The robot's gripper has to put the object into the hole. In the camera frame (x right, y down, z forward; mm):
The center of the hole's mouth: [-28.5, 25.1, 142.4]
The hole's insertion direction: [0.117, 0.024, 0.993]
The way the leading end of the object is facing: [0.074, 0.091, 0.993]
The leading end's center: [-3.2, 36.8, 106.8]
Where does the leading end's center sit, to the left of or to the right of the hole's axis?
right
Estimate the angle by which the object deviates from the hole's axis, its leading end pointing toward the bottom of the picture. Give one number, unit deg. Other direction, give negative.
3.9
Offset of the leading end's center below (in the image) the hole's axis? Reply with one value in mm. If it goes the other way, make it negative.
12.6
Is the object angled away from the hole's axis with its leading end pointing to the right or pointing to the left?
left
